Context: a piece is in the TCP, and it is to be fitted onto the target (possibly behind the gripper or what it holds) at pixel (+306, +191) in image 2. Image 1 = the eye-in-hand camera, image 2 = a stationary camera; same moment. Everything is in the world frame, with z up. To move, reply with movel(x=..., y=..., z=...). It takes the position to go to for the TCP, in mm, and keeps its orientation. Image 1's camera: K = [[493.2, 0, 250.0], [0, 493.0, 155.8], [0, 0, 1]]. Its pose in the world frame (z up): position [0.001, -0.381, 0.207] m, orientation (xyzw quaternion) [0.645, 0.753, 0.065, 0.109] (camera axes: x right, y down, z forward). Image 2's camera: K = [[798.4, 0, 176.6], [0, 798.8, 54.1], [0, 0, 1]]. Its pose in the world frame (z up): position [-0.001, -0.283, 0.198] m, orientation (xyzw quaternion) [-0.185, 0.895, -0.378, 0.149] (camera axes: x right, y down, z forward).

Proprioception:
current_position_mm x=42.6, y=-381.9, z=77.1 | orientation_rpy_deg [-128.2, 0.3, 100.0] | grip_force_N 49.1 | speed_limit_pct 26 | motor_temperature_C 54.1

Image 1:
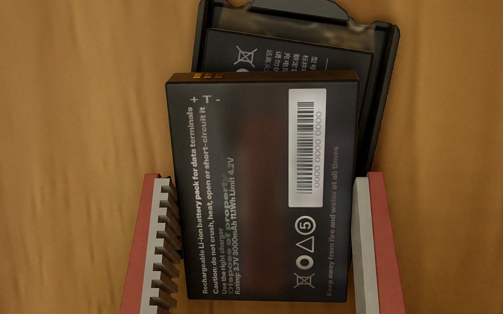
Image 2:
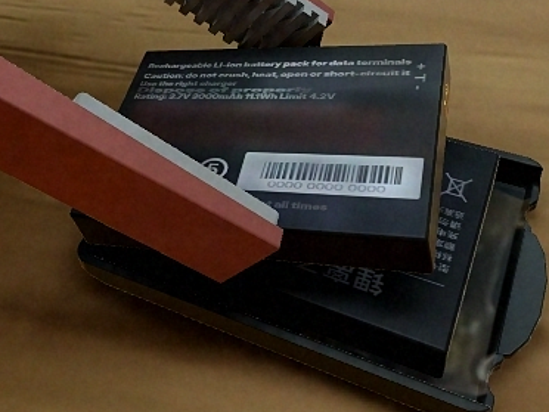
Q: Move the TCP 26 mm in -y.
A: movel(x=42.6, y=-407.9, z=77.1)

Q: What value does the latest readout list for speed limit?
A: 26%

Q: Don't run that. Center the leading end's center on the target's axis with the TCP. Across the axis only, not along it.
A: movel(x=34.8, y=-381.5, z=77.1)
